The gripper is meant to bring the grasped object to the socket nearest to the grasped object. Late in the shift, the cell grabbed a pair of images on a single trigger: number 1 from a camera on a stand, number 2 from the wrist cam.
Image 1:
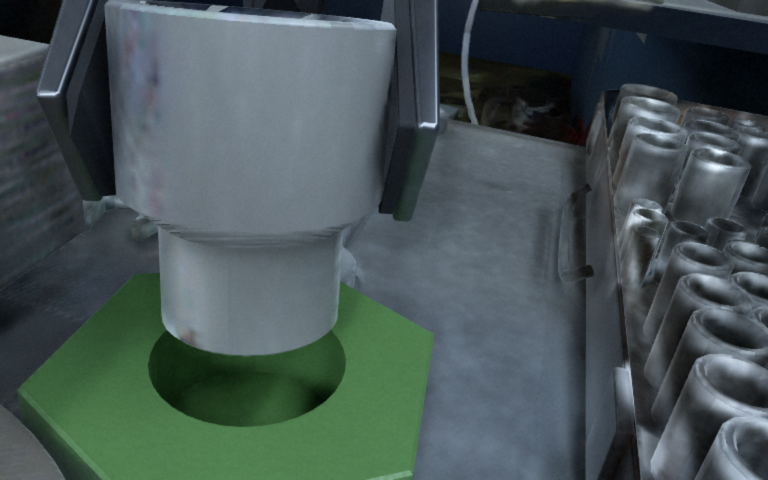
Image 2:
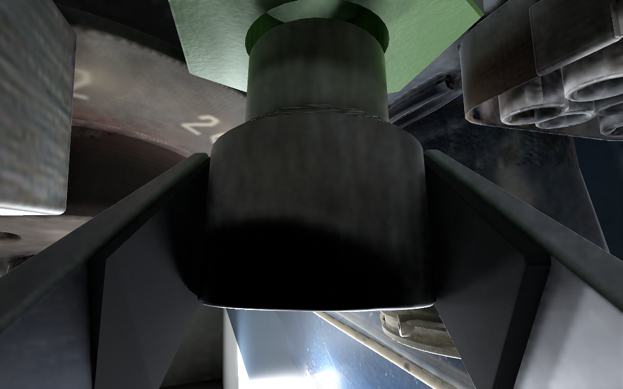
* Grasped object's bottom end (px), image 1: [252, 313]
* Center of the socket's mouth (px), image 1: [250, 356]
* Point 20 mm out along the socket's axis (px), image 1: [252, 280]
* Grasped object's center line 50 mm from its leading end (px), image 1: [255, 86]
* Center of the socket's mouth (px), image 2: [316, 49]
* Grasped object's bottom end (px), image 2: [316, 67]
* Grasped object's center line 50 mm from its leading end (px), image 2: [316, 242]
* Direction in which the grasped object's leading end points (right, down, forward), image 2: [0.01, -0.97, 0.26]
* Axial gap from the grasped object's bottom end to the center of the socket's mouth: 8.3 mm
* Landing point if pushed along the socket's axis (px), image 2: [316, 40]
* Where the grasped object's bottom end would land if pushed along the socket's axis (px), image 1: [251, 343]

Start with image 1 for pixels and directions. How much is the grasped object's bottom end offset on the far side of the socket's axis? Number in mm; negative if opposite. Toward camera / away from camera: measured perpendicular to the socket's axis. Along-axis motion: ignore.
4.7

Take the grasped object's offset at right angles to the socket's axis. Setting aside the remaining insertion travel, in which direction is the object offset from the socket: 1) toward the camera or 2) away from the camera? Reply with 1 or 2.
2

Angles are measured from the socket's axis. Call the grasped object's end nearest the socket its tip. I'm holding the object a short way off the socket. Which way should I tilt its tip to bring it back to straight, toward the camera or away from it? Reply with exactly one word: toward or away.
away

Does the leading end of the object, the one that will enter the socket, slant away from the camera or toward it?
toward

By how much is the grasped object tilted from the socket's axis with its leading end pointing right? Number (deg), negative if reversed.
1
